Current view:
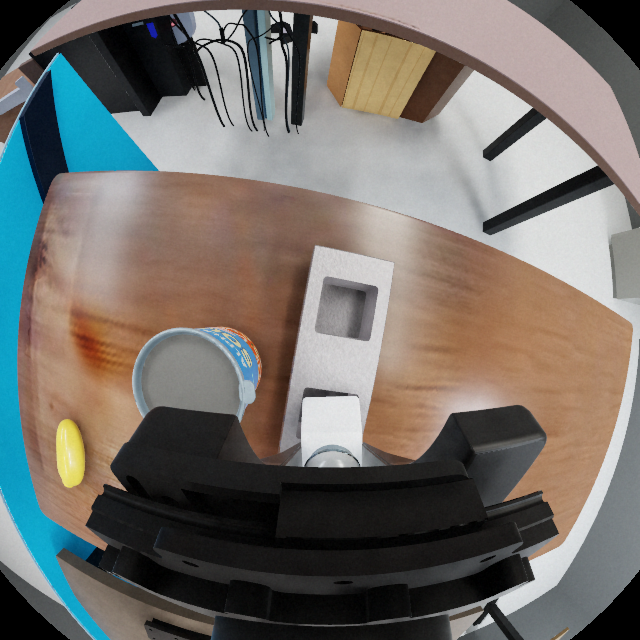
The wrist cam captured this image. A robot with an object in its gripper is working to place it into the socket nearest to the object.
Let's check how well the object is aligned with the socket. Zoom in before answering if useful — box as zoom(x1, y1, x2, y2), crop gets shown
zoom(260, 350, 390, 480)
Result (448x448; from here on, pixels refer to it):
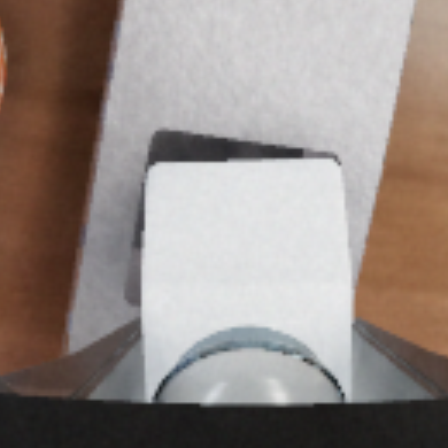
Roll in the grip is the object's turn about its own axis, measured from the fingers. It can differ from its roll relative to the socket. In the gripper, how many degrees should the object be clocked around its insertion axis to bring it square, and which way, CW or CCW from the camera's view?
2° CW
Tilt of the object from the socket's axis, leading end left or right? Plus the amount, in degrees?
right, 7°
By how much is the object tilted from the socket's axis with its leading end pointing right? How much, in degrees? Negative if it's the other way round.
7
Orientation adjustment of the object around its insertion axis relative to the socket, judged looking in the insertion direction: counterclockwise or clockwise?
clockwise
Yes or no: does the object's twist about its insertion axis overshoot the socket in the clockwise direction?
No
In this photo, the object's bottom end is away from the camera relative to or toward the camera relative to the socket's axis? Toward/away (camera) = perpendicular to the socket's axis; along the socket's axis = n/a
away
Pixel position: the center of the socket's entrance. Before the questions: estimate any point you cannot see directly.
(232, 231)
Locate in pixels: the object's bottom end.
(245, 246)
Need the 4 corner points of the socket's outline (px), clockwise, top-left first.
(152, 126), (343, 153), (305, 325), (121, 304)
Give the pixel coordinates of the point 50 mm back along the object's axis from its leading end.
(248, 370)
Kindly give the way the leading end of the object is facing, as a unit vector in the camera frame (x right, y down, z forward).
[0.03, -0.03, 1.00]
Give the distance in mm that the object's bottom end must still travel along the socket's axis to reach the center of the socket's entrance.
3.5 mm
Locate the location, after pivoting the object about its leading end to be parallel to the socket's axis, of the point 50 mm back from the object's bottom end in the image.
(288, 358)
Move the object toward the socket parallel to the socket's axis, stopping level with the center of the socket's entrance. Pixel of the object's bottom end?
(243, 240)
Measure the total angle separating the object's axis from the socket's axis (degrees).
7°
